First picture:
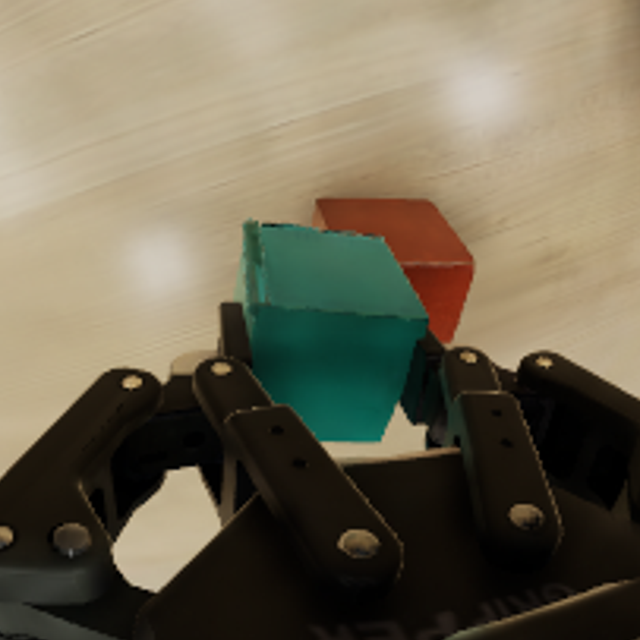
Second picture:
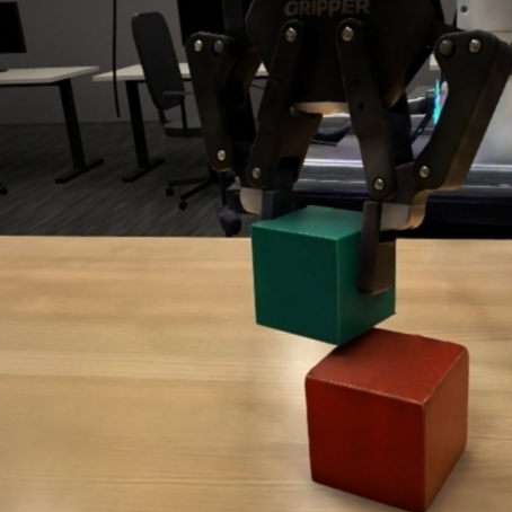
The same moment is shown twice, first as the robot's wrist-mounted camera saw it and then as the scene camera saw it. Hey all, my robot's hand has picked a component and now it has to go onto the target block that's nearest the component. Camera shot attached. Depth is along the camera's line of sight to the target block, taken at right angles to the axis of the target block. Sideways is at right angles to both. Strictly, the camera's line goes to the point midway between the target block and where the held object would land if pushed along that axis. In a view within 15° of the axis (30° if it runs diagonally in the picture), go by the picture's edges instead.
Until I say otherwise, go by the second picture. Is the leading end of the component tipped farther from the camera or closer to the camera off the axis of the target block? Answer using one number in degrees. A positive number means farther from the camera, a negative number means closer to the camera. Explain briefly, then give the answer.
If it were straight, the component would be seen about 65° from end-on
It's seen about 69° from end-on
Its back end leans 69 - 65 = 4° farther from the camera, so its leading end points closer to the camera
=> -4

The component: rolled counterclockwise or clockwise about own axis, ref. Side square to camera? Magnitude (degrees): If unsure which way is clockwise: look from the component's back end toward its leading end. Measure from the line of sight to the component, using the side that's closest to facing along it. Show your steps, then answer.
Across its leading end, its midline runs from (286, 309) to (370, 330)
Square to the camera, that would run from (276, 320) to (378, 318)
So it's rolled about 35° clockwise
=> 35 deg clockwise

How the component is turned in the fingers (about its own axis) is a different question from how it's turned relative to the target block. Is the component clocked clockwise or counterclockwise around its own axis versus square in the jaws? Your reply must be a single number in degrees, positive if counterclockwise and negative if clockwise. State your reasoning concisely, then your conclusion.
Across its leading end, its midline runs from (286, 309) to (370, 330)
Square in the fingers, that would run from (283, 311) to (373, 328)
So it's rolled about 6° clockwise
=> -6

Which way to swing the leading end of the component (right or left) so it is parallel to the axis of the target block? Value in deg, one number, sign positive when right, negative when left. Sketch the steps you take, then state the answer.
Leading end at (327, 319)
30 mm back along its center line: (326, 254)
If it were straight, that would be at (324, 255)
The difference has a component of 2.2 px right
At about 2.35 px/mm, that's 2.2 / 2.35 = 0.9 mm
Its back end leans asin(0.9 / 30) = 2° that way, so its leading end points left
=> 2

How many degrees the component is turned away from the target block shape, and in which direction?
6° clockwise

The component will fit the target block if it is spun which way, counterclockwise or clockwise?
counterclockwise

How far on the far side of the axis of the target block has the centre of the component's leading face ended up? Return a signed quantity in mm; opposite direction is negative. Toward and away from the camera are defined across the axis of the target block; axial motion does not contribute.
32.5

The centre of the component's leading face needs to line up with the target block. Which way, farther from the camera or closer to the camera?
Closer

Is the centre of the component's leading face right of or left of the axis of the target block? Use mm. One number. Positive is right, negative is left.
-25.4
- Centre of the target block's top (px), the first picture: (398, 322)
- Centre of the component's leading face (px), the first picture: (301, 289)
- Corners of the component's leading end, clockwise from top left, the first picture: (243, 217), (385, 233), (350, 350), (223, 341)
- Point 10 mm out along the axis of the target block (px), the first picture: (406, 340)
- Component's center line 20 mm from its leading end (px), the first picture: (312, 325)
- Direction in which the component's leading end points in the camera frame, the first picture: [-0.02, -0.42, 0.91]
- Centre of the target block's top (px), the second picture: (389, 359)
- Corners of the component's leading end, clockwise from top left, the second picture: (254, 325), (316, 295), (397, 314), (340, 348)
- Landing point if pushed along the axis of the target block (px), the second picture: (327, 325)
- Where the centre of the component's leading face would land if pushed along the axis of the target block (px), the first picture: (300, 284)

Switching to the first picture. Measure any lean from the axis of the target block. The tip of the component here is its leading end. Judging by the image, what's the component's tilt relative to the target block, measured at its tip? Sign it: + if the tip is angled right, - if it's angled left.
-2°
